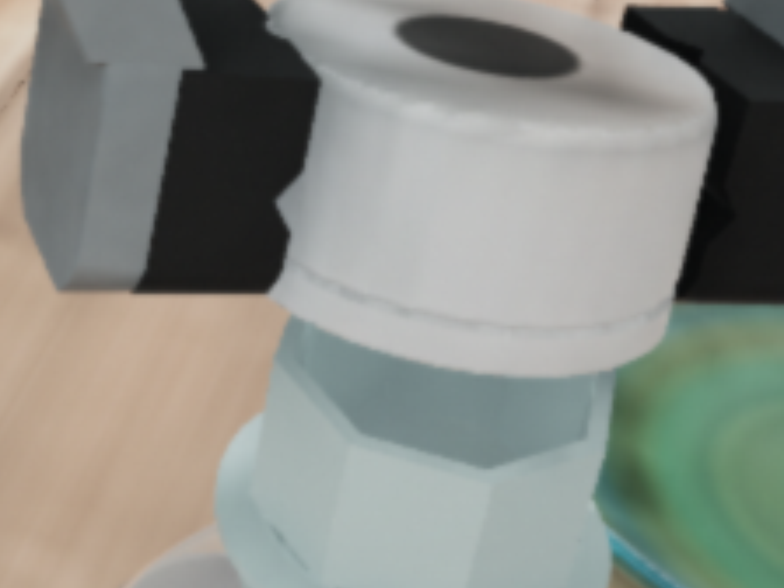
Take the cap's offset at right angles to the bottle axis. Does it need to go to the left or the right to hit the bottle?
right
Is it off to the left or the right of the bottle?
left
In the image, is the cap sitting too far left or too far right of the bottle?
Left
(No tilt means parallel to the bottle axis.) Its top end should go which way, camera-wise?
Toward the camera.
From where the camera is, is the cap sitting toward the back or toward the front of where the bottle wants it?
front
